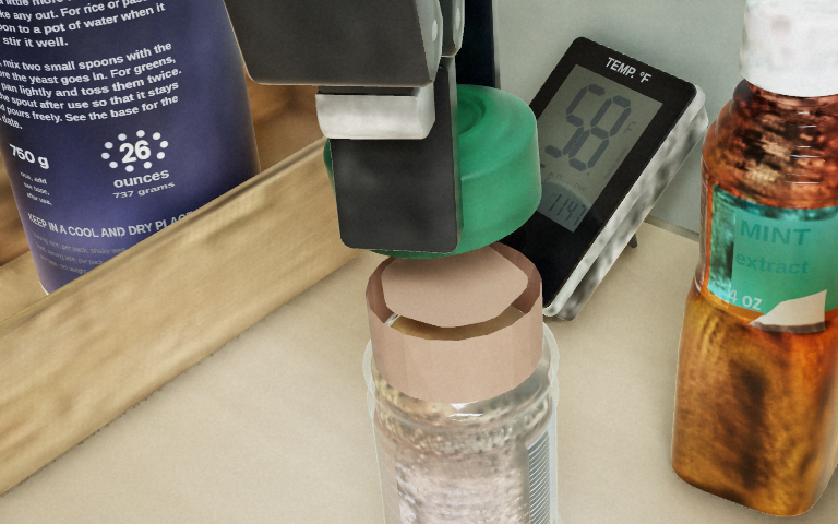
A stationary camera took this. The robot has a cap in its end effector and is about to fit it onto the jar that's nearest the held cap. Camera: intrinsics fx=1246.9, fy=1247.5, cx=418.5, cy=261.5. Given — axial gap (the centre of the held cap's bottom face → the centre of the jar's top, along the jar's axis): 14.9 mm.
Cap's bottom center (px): (440, 203)
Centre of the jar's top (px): (451, 280)
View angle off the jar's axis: 54.5°
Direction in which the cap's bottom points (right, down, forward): [0.16, 0.83, 0.54]
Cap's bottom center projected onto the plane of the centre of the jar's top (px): (445, 264)
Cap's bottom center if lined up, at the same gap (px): (447, 218)
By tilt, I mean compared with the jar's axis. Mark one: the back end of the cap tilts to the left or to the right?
left
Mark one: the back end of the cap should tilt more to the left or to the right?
right
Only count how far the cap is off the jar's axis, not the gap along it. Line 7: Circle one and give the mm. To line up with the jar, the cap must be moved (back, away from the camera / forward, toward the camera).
Forward, toward the camera, 5.9 mm
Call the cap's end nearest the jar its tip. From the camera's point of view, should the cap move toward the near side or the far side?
Toward the near side.
